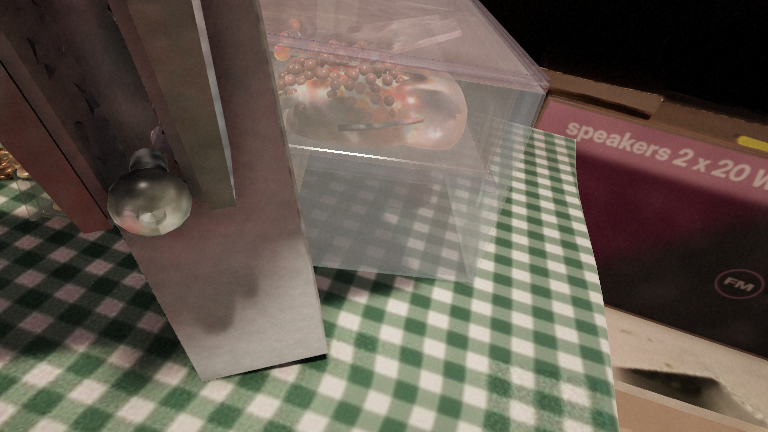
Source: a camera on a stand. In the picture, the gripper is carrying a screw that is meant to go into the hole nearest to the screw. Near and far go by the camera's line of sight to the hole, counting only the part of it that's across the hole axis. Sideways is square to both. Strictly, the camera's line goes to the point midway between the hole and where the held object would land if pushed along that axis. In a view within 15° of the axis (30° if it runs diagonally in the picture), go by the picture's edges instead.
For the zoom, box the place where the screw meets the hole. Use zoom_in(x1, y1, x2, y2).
zoom_in(20, 90, 230, 300)
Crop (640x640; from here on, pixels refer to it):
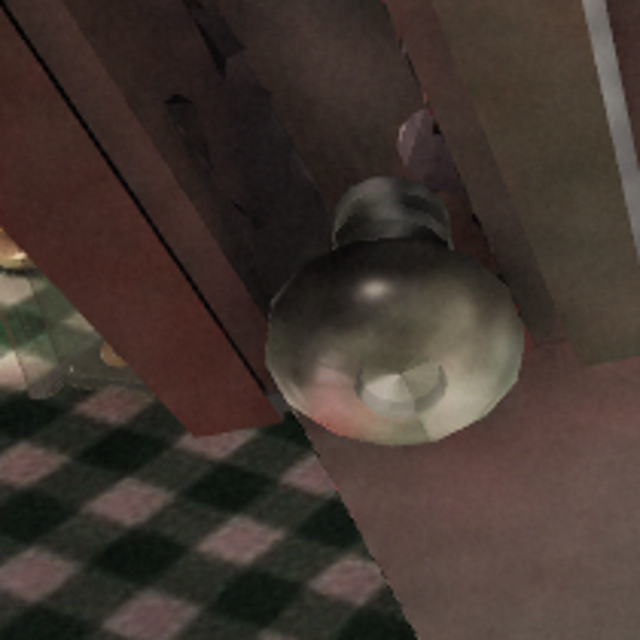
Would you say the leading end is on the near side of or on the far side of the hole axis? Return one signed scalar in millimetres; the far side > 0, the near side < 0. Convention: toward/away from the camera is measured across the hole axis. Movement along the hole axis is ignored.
-3
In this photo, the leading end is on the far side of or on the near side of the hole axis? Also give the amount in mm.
3 mm to the near side
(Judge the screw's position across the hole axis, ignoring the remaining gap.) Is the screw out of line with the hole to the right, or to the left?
left
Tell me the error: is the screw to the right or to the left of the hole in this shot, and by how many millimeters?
To the left, 2 millimeters
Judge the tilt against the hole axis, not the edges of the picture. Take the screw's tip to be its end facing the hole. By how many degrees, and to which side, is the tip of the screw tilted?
9° to the left
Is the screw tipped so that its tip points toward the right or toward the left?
Its tip points toward the left.
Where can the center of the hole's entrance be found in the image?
[453, 150]
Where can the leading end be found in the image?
[392, 222]
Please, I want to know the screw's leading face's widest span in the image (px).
117
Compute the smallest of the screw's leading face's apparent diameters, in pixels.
89
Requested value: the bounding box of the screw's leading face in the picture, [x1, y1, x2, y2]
[333, 177, 450, 266]
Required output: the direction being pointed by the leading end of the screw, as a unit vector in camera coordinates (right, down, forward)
[-0.40, -0.59, 0.70]
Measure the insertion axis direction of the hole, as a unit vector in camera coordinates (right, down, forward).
[-0.23, -0.60, 0.76]
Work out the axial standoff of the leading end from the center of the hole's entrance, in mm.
15
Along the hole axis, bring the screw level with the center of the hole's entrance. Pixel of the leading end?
[430, 109]
